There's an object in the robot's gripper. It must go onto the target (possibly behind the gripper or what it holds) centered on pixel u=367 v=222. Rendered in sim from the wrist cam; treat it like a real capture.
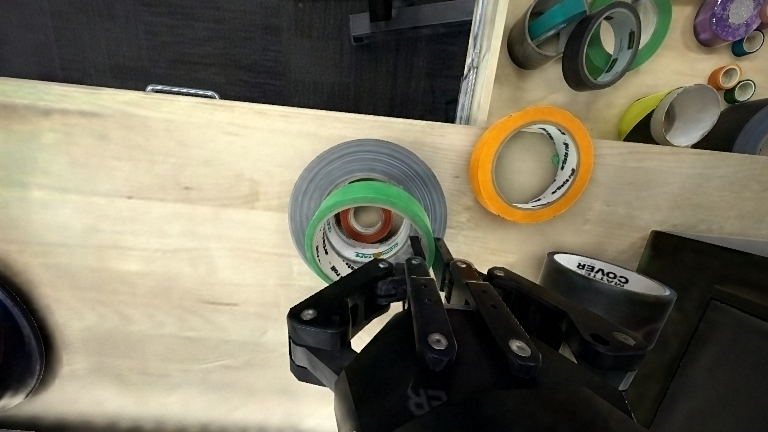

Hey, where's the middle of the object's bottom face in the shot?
[372, 234]

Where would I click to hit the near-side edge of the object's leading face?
[386, 181]

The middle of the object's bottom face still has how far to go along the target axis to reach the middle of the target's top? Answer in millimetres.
Hard to tell at this size: probably 14 to 35 mm. A closer look would settle it.

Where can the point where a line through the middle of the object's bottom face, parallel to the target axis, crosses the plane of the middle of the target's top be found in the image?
[373, 227]

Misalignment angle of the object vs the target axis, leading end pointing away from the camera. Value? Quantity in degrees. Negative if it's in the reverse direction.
-17.0

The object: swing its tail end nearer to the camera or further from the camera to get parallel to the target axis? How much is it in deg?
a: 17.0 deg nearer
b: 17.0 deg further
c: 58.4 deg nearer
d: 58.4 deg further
a

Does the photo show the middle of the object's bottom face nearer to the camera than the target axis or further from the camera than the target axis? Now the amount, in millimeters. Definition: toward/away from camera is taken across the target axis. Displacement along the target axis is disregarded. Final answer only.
3 mm further

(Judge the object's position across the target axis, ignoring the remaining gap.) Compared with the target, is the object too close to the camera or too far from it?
Too far
